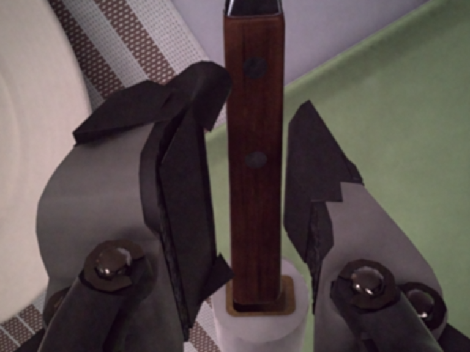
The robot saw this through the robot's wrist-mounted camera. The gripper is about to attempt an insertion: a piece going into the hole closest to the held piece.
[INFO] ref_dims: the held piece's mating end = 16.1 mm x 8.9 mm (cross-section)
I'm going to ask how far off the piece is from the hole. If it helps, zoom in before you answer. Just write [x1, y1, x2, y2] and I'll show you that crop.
[130, 102, 380, 352]
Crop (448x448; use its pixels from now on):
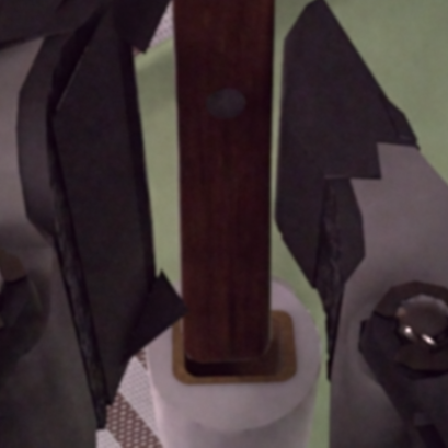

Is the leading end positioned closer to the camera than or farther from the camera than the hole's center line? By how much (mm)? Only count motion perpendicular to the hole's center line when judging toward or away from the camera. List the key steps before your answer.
Leading end at (225, 345), hole at (233, 346)
Gap along the axis ≈ 16.5 mm
Pushed straight in, it lands at (226, 384)
Its miss has a component of 37.5 px closer to the camera
Scale that way ≈ 4.6 px/mm
Offset = 37.5 / 4.6 = 8.2 mm
So: 8.2 mm closer

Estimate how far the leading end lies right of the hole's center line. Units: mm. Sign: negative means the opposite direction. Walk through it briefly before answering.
Leading end at (225, 345), hole at (233, 346)
Gap along the axis ≈ 16.5 mm
Pushed straight in, it lands at (226, 384)
Its miss has a component of 7.5 px left
Scale that way ≈ 4.99 px/mm
Offset = 7.5 / 4.99 = 1.5 mm
So: -1.5

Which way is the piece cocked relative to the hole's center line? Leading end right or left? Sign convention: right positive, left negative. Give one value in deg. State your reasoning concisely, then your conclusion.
Leading end at (225, 345)
50 mm back along its center line: (223, 146)
If it were straight, that would be at (221, 182)
The difference has a component of 2.2 px right
At about 6.78 px/mm, that's 2.2 / 6.78 = 0.3 mm
Its rear end leans asin(0.3 / 50) = 0° that way
So: 0

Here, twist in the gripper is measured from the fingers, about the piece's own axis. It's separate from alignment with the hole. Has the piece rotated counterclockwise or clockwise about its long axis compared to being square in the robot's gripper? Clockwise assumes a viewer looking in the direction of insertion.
Counterclockwise

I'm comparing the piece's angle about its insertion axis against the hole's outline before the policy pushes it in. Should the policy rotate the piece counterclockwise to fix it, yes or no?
No.

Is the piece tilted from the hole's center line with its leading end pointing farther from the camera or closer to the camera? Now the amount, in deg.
8° closer

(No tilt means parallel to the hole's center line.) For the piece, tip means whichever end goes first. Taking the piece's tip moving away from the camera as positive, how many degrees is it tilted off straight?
-8°

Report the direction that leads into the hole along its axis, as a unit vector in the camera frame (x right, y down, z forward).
[0.04, 0.64, 0.77]

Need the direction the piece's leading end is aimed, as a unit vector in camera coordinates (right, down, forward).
[0.03, 0.74, 0.67]

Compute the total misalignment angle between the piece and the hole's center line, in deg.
8
